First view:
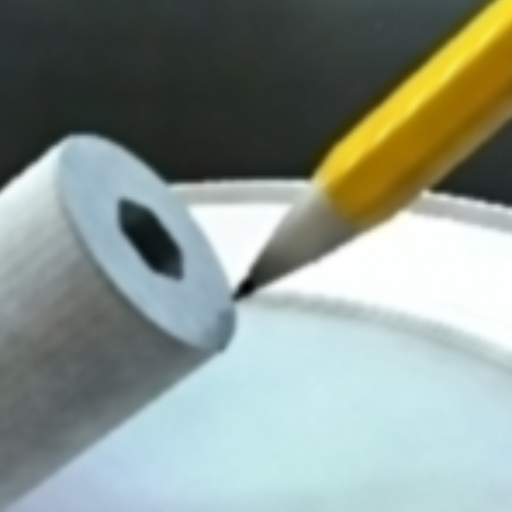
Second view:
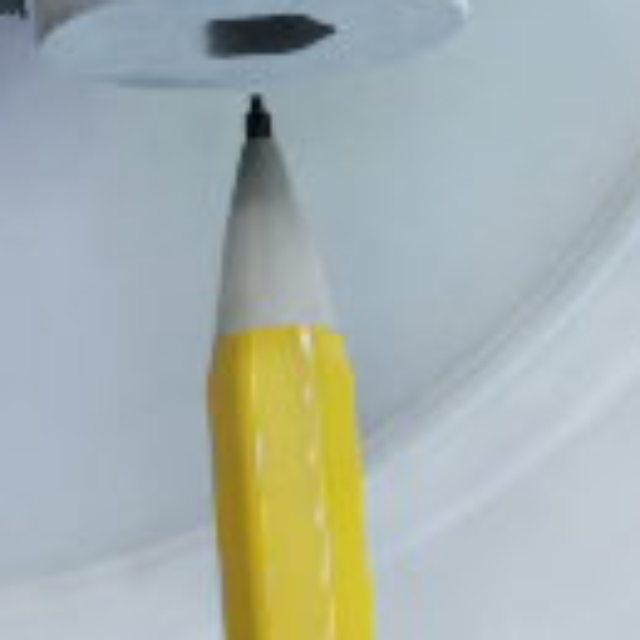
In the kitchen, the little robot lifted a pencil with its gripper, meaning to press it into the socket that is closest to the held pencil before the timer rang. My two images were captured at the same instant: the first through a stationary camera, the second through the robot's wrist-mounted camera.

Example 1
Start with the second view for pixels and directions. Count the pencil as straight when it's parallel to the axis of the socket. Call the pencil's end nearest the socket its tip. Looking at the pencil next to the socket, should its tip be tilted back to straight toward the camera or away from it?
Its tip should be tilted back toward the camera.
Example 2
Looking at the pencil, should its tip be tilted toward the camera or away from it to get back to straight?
toward
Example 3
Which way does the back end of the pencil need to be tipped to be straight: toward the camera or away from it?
The back end needs to be tipped away from the camera.
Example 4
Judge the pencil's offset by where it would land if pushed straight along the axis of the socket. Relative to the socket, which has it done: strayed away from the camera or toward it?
away
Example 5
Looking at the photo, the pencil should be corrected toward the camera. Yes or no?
Yes
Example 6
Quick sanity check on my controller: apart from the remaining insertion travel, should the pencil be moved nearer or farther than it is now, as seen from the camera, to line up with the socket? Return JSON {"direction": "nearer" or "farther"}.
{"direction": "nearer"}
